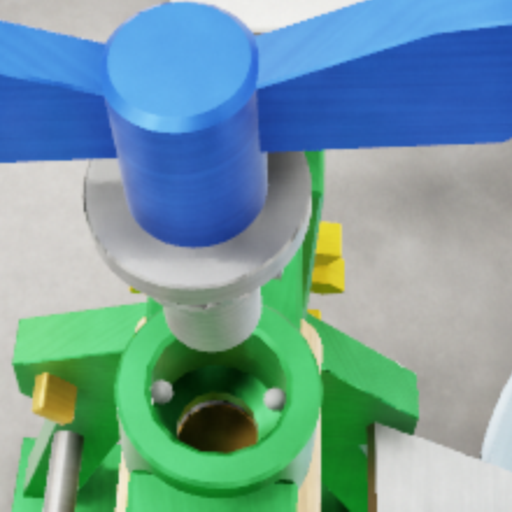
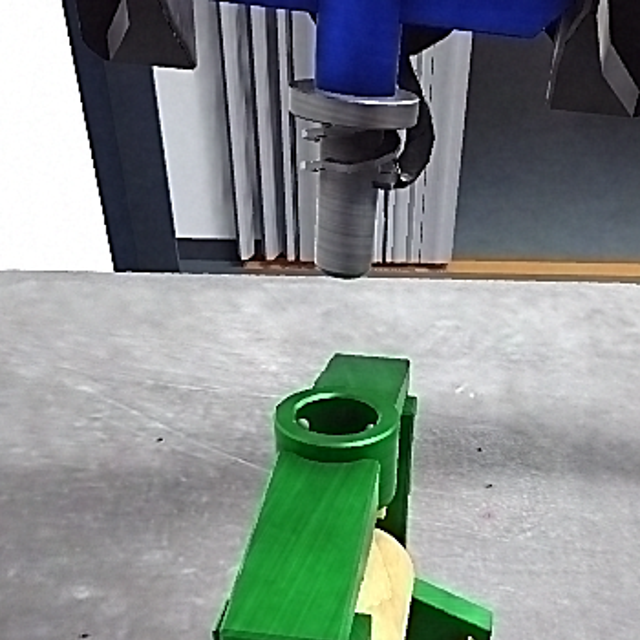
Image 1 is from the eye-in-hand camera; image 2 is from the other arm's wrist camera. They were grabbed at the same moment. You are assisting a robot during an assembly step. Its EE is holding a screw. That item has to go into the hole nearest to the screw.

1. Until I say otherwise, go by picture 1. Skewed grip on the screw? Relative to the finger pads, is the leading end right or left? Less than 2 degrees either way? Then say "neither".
neither
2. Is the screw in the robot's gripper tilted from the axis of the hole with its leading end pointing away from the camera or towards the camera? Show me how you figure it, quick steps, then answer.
If it were straight, the screw would be seen about 27° from end-on
It's seen about 26° from end-on
Its upper end leans 27 - 26 = 1° towards the camera, so its leading end points away from the camera
Answer: away
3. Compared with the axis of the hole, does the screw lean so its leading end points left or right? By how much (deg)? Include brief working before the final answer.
Leading end at [213, 311]
50 mm back along its center line: [181, 73]
If it were straight, that would be at [218, 61]
The difference has a component of 37.2 px left
At about 10.85 px/mm, that's 37.2 / 10.85 = 3.4 mm
Its upper end leans asin(3.4 / 50) = 4° that way, so its leading end points right
Answer: right, 4 degrees
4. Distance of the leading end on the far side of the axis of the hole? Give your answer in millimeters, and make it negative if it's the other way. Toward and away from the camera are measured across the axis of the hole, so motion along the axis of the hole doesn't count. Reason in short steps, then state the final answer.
Picture 1: leading end at [213, 311], hole at [218, 384]
Picture 2: leading end at [342, 272], hole at [336, 413]
Let g be the gap along the axis, d the offset away from picture 1's camera, and s the offset to the right in picture 1
s ≈ -0.9 mm
In picture 1 it looks 8.8 mm out along the axis: 0.41 g + 0.91 d + 0.01 s = 8.8
In picture 2 it looks 27.9 mm out along the axis: 0.9 g - 0.43 d + 0.06 s = 27.9
Solving: g = 29.4 mm, d = -3.5 mm
Answer: -3.5
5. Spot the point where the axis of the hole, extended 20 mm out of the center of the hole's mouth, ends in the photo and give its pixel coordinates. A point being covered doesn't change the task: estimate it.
[220, 321]
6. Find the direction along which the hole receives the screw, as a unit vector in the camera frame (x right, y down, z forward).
[0.01, 0.60, 0.80]
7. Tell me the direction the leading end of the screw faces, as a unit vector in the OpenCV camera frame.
[0.08, 0.58, 0.81]
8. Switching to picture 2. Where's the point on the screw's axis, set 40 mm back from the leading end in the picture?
[359, 20]
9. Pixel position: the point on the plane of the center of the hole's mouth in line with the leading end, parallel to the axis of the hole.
[342, 406]
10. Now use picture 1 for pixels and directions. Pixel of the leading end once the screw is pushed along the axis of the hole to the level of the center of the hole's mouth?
[211, 407]
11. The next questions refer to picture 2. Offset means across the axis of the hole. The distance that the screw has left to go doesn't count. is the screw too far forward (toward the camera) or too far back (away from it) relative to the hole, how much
too far back, 3.4 mm
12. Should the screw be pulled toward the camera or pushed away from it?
pulled
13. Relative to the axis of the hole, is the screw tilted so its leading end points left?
yes
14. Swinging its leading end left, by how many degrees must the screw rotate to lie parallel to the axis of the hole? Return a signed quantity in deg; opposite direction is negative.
-4
